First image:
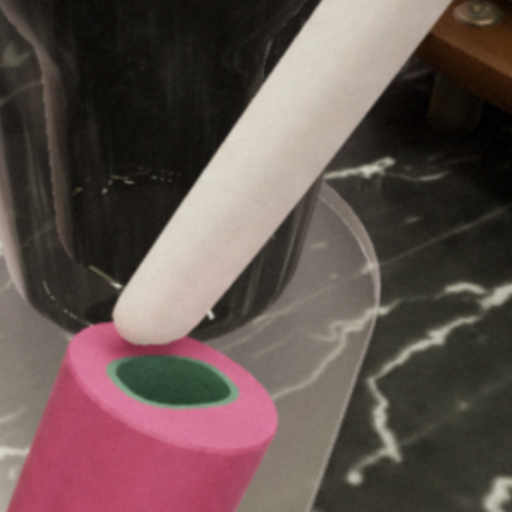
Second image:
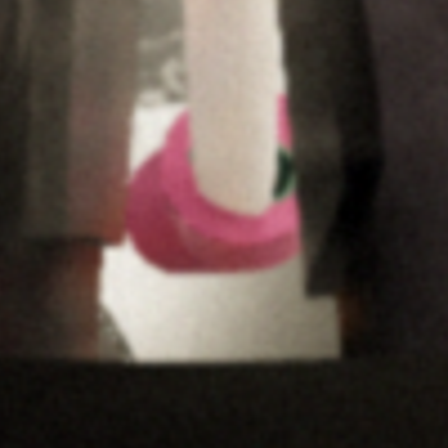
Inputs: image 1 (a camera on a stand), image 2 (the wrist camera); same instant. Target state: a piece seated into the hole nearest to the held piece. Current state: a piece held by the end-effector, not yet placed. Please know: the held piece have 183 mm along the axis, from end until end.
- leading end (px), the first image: (137, 340)
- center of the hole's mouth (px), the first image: (173, 380)
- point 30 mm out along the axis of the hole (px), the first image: (266, 169)
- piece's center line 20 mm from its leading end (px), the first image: (221, 225)
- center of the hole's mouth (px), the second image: (244, 163)
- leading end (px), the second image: (234, 202)
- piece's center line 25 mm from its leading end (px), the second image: (233, 136)
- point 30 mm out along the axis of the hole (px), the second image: (242, 118)
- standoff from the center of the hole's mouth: 1.5 mm
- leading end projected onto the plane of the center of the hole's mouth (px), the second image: (234, 204)
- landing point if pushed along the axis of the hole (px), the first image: (133, 349)
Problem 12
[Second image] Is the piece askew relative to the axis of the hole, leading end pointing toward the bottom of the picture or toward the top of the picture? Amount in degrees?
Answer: 13° down
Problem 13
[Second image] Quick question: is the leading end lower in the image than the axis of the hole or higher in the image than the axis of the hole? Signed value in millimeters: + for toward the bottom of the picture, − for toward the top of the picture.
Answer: +7.3
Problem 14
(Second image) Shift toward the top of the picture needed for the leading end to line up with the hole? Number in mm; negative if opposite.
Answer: +7.3
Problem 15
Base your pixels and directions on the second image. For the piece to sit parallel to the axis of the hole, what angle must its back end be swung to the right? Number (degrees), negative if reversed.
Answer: -1
